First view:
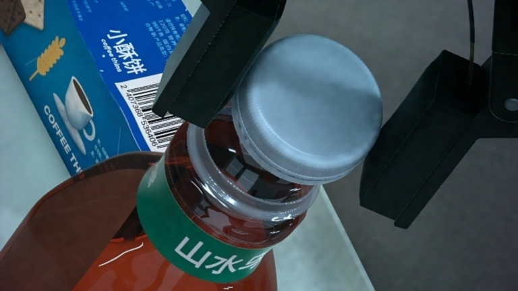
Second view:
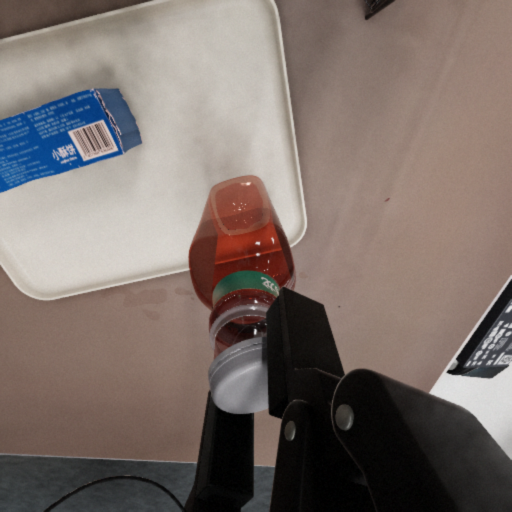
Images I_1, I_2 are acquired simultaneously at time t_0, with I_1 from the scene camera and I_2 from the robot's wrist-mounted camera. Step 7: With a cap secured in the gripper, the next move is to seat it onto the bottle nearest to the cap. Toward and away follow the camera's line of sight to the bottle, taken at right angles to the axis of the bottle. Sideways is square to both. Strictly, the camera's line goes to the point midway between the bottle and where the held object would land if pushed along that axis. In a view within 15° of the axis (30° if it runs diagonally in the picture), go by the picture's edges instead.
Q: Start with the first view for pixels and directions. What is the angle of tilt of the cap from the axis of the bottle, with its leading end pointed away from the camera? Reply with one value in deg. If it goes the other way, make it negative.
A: 14
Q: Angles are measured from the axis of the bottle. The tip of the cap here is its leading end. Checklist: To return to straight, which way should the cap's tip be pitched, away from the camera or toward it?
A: The tip should be pitched 14° toward the camera.
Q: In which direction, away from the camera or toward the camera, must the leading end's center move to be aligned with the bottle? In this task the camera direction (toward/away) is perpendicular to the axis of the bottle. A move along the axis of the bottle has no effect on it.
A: Toward
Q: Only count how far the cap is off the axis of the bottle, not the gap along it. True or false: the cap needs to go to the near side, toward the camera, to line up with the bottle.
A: True
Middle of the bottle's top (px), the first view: (278, 127)
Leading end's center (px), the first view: (301, 115)
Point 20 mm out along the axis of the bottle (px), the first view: (313, 86)
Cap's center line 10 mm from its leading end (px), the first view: (315, 101)
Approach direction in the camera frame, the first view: [-0.45, 0.53, 0.72]
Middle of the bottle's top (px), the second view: (251, 359)
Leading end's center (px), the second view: (252, 365)
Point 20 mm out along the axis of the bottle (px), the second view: (253, 396)
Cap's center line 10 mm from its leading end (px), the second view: (258, 386)
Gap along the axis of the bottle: 7 mm
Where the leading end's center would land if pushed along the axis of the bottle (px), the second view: (251, 354)
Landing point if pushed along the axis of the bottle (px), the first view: (289, 129)
